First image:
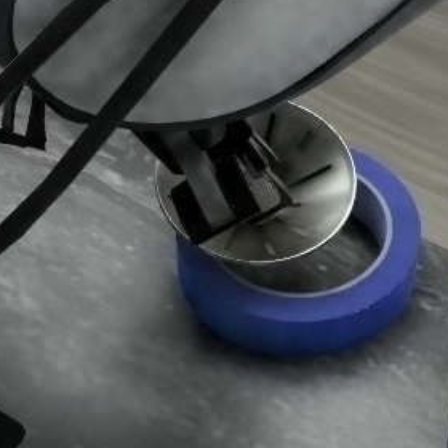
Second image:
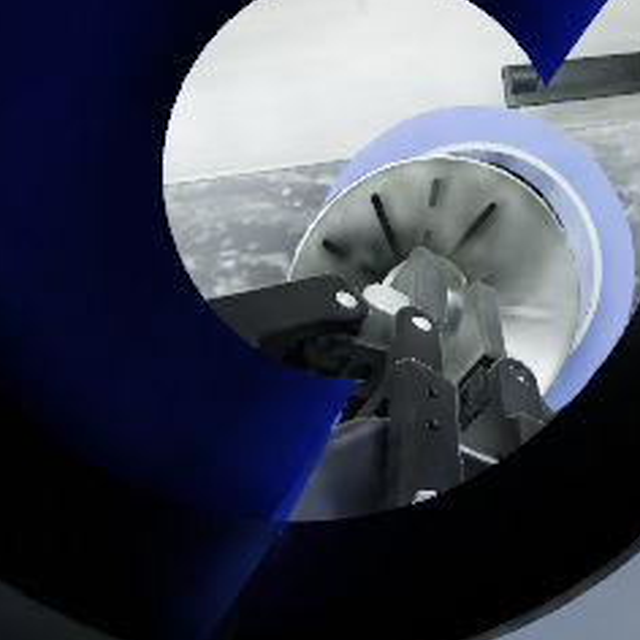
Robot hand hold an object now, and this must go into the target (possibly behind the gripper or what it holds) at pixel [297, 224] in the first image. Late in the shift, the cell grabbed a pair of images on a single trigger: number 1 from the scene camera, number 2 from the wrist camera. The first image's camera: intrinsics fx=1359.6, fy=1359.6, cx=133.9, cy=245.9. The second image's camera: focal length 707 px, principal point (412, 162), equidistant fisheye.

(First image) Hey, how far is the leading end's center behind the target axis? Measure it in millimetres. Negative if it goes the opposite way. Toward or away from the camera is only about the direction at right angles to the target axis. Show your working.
Leading end at (253, 198), target at (297, 224)
Gap along the axis ≈ 9.5 mm
Pushed straight in, it lands at (253, 213)
Its miss has a component of 9.9 px away from the viewer
Scale that way ≈ 1.72 px/mm
Offset = 9.9 / 1.72 = 5.8 mm
Final answer: 5.8
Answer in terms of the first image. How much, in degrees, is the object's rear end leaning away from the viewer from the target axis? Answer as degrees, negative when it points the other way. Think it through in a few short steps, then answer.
If it were straight, the object would be seen about 43° from end-on
It's seen about 33° from end-on
Its rear end leans 43 - 33 = 10° toward the viewer, so its leading end points away from the viewer
Final answer: -10
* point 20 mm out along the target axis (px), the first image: (298, 192)
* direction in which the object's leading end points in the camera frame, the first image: [0.02, 0.52, 0.86]
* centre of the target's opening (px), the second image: (478, 271)
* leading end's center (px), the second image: (424, 301)
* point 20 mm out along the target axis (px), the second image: (491, 274)
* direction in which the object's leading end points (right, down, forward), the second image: [-0.24, 0.03, 0.97]
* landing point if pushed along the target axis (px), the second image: (421, 298)
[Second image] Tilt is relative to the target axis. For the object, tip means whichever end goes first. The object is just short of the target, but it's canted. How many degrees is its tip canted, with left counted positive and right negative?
+9°
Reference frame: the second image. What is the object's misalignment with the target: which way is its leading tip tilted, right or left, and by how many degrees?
Left, 9 degrees
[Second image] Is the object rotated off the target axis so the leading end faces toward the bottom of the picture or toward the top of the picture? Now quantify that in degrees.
5° up
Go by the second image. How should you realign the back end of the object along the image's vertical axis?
Tilt it up
